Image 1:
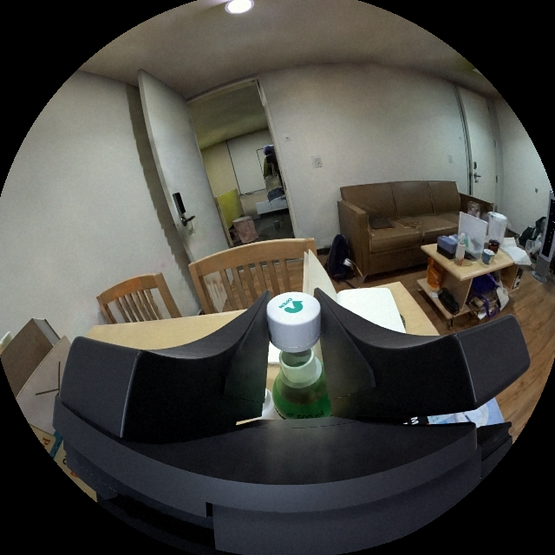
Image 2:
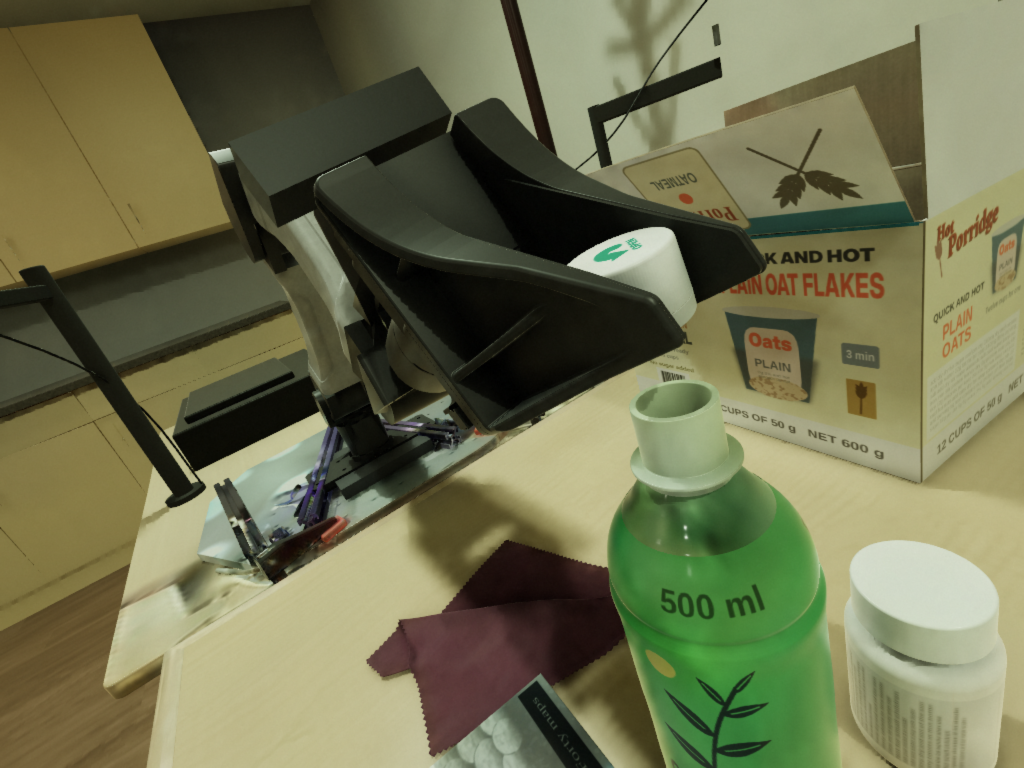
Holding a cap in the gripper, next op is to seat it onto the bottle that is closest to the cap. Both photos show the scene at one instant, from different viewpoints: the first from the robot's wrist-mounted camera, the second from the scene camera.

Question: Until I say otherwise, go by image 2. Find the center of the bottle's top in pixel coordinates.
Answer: (672, 398)
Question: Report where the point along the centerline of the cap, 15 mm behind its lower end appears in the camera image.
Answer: (621, 271)
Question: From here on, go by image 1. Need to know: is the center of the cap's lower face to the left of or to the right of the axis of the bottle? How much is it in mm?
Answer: 2.4 mm right
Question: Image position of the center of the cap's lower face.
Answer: (294, 333)
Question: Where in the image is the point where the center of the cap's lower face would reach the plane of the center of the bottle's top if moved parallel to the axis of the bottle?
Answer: (300, 357)
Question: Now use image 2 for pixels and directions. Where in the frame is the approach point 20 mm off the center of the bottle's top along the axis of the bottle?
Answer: (658, 335)
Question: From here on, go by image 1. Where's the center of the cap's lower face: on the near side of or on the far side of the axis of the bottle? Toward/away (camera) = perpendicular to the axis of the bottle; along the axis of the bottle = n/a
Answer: Near side
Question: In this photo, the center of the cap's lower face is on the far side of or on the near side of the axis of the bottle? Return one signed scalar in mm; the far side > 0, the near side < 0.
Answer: -3.9
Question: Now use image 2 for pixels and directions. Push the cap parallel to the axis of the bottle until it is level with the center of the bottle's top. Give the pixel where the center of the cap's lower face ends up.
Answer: (656, 401)
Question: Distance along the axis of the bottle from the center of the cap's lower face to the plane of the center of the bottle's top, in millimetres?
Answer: 25.4 mm
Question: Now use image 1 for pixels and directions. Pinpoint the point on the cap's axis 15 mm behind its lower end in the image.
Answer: (293, 314)
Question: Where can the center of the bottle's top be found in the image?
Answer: (296, 354)
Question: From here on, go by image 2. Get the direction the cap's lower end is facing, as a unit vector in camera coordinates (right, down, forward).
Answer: [0.41, 0.80, 0.43]
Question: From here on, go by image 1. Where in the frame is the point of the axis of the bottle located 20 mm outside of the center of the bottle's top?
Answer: (290, 335)
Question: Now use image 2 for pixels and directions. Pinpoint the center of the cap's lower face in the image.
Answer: (638, 320)
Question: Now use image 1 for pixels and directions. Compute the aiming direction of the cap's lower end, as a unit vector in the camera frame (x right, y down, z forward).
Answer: [0.07, 0.88, 0.48]
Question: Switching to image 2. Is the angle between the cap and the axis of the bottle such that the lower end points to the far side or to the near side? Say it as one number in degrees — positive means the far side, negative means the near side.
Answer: 7
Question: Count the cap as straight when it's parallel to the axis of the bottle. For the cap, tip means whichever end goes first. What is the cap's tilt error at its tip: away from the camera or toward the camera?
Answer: The tip is off by 7° away from the camera.
